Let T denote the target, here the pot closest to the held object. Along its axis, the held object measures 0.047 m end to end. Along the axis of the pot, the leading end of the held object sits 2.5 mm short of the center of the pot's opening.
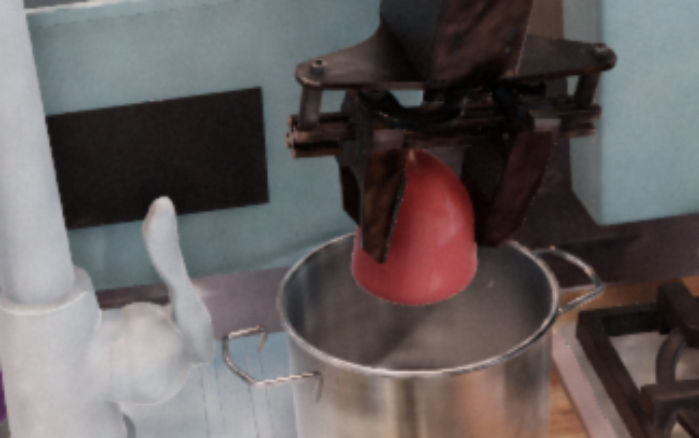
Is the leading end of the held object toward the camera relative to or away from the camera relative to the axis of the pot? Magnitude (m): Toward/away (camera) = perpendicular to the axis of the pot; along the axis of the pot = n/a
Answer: away, 0.0044 m
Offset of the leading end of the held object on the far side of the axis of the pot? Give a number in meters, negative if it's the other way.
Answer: 0.0044
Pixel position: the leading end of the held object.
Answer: [416, 277]
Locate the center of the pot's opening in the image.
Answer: [416, 291]
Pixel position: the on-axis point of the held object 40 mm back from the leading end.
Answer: [414, 168]
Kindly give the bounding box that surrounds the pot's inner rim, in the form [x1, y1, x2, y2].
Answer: [283, 225, 553, 369]
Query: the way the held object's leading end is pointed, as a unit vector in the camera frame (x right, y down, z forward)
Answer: [0.08, 0.90, 0.43]
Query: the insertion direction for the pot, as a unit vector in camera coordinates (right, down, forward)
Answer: [0.10, 0.87, 0.48]
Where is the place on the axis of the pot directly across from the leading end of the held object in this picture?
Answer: [416, 285]
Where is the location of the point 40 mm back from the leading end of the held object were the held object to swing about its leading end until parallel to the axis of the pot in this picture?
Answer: [412, 172]
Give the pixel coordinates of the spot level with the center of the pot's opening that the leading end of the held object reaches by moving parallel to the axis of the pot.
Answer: [416, 284]
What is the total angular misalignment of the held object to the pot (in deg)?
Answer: 4 degrees
